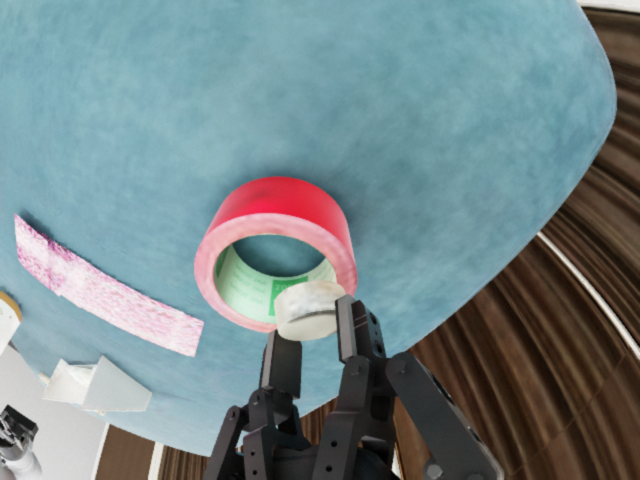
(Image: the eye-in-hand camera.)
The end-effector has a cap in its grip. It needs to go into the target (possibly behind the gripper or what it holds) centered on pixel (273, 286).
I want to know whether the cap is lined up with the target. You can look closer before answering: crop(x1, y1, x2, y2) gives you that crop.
crop(150, 120, 440, 410)
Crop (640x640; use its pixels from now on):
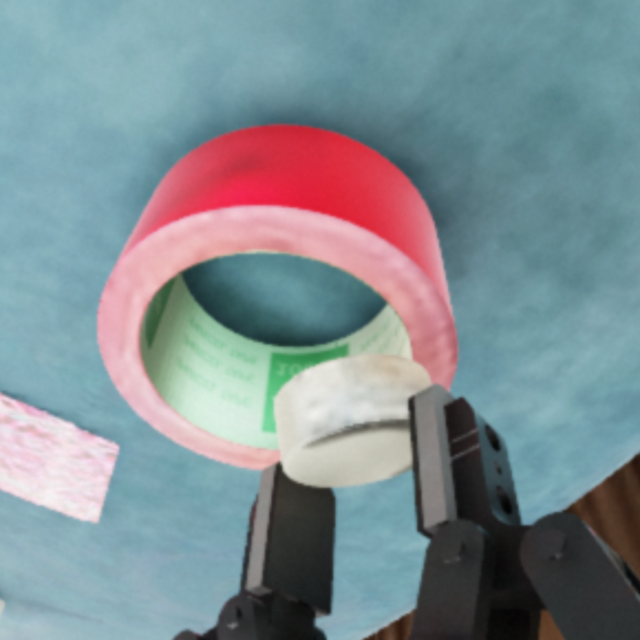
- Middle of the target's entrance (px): [273, 367]
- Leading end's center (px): [351, 394]
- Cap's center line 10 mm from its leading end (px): [359, 429]
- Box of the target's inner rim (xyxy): [138, 251, 413, 451]
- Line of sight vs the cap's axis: 63°
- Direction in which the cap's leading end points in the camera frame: [-0.20, -0.76, 0.62]
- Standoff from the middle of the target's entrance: 10.1 mm
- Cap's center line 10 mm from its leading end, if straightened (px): [351, 424]
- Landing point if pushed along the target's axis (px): [351, 366]

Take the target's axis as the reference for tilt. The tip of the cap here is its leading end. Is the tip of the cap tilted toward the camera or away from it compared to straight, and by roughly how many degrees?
Toward the camera, 14°

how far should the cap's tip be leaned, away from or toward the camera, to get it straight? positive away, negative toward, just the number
+14°

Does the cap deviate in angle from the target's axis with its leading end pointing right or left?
Left

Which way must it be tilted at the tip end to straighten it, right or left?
right
